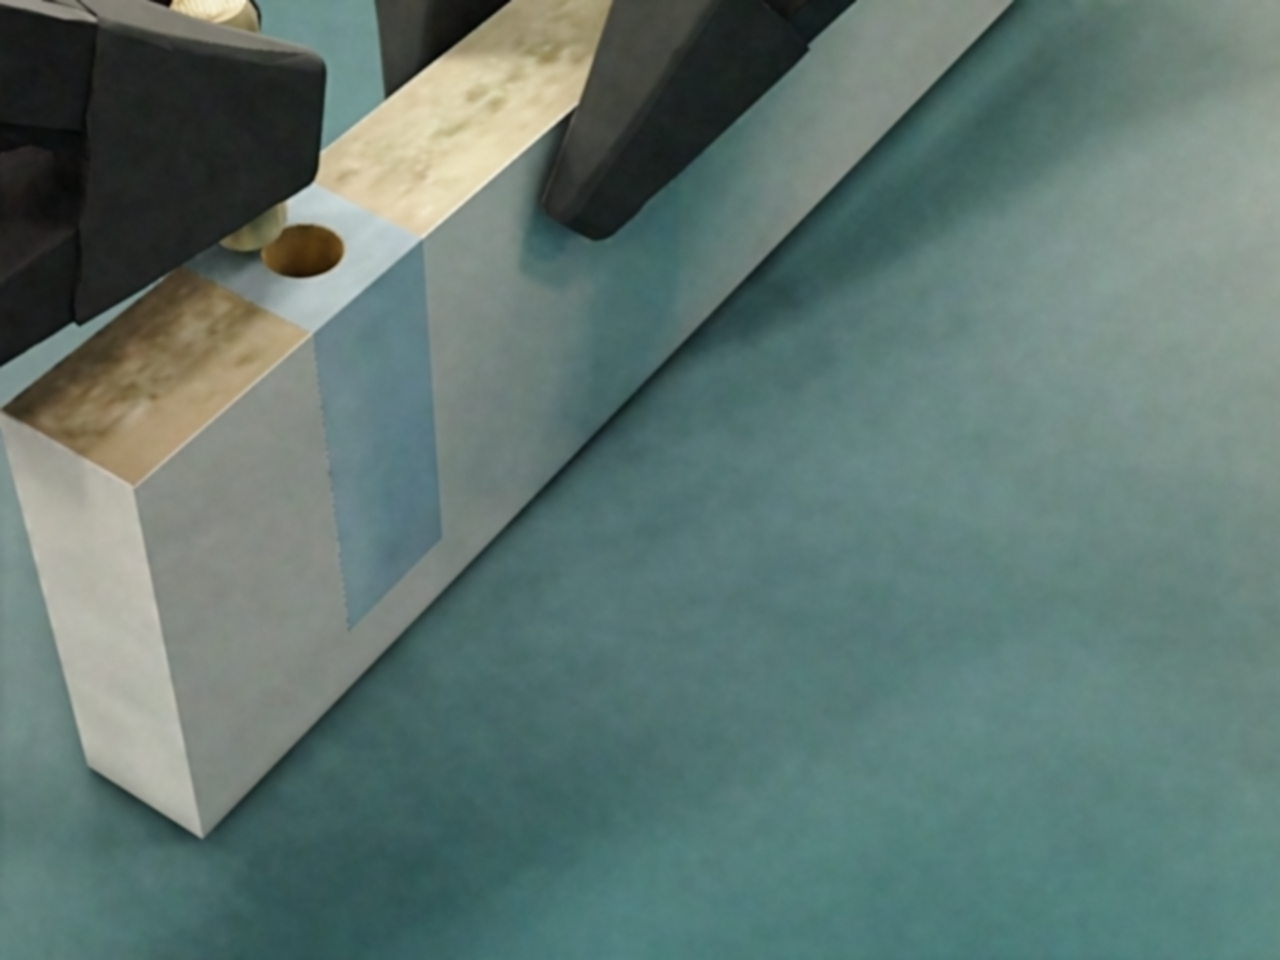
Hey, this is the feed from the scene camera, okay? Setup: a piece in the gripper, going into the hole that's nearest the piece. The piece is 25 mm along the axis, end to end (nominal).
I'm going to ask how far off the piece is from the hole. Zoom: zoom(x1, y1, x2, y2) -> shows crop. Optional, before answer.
zoom(10, 0, 440, 430)
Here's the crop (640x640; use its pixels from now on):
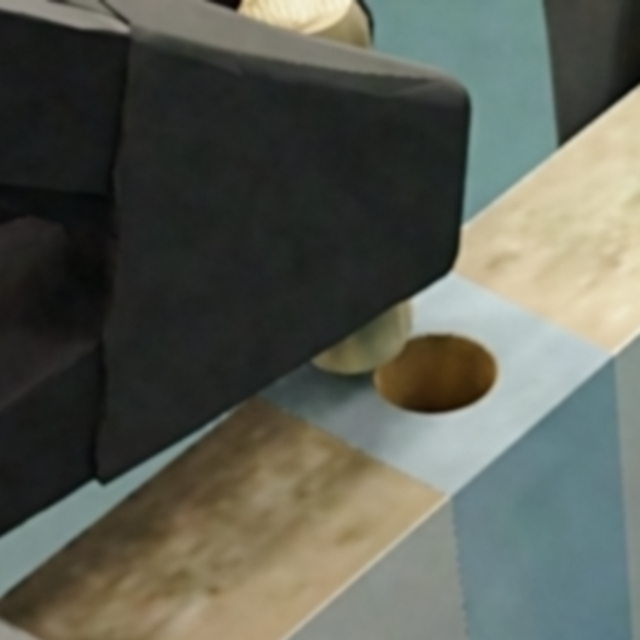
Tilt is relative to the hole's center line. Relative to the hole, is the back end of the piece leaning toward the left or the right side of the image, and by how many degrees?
Toward the left side, 3 degrees
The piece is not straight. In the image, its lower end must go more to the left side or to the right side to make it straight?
left
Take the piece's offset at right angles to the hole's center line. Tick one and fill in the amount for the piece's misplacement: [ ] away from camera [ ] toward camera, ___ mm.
Away from camera, 1.9 mm
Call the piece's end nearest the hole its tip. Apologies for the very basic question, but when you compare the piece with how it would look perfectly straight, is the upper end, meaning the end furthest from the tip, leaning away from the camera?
Yes
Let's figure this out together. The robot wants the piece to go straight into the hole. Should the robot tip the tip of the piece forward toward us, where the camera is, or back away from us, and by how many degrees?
Back away from us, 3 degrees.
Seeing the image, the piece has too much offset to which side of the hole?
The left
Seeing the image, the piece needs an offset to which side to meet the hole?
The right
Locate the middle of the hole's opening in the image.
(436, 373)
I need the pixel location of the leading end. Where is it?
(355, 342)
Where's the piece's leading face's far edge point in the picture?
(352, 306)
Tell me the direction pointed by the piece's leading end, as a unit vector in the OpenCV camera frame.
[0.02, 0.72, 0.69]
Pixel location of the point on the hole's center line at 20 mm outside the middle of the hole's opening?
(413, 118)
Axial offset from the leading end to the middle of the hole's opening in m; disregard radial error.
0.0016 m
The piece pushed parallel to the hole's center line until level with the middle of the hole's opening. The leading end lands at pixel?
(357, 361)
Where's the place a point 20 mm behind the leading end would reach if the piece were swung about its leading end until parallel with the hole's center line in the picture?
(326, 84)
